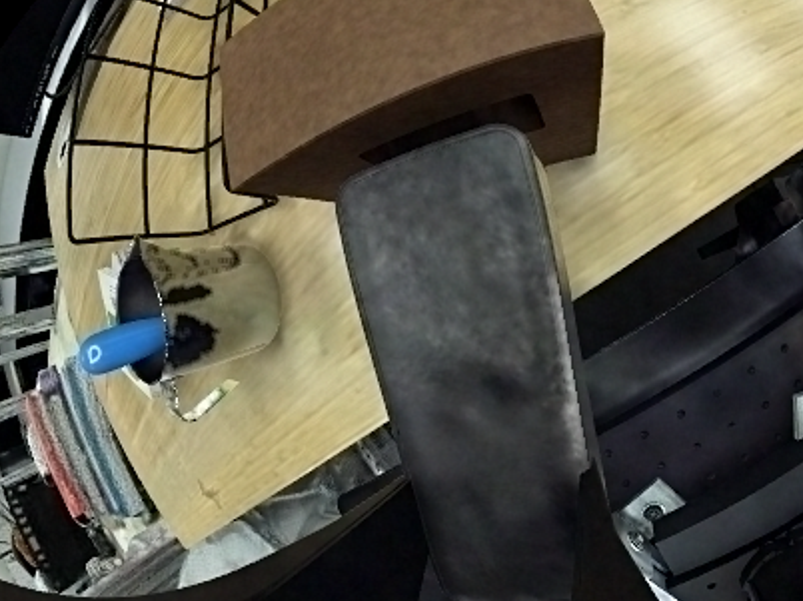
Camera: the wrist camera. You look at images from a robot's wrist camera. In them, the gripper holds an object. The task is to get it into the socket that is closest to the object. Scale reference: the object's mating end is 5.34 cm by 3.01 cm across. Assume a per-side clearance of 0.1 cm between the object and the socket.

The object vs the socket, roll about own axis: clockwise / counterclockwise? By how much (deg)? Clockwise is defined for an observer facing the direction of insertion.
0°
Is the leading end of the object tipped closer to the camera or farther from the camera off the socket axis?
Farther
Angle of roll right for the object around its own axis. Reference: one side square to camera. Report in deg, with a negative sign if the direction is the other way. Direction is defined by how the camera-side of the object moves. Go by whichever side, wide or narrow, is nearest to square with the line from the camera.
-18
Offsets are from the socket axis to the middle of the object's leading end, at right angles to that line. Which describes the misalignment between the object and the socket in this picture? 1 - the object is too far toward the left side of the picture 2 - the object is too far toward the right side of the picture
1
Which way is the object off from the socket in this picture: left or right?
left
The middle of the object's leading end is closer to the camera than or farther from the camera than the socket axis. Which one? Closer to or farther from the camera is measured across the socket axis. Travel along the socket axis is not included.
Closer
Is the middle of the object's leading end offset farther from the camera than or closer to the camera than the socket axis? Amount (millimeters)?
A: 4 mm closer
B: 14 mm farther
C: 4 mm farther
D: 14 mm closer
D
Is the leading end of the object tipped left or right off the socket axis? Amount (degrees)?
Right, 1°
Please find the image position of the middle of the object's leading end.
(435, 161)
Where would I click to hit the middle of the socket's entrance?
(452, 138)
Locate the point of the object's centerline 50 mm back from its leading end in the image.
(476, 342)
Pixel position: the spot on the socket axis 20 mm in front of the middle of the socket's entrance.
(468, 197)
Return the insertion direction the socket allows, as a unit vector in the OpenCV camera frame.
[-0.24, -0.95, -0.18]
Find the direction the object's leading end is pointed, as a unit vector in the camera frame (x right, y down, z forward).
[-0.22, -0.97, -0.13]
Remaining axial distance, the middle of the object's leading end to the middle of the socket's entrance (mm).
11 mm
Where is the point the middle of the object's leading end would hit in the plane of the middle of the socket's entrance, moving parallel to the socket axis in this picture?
(426, 126)
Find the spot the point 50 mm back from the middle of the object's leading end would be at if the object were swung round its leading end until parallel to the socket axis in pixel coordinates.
(481, 340)
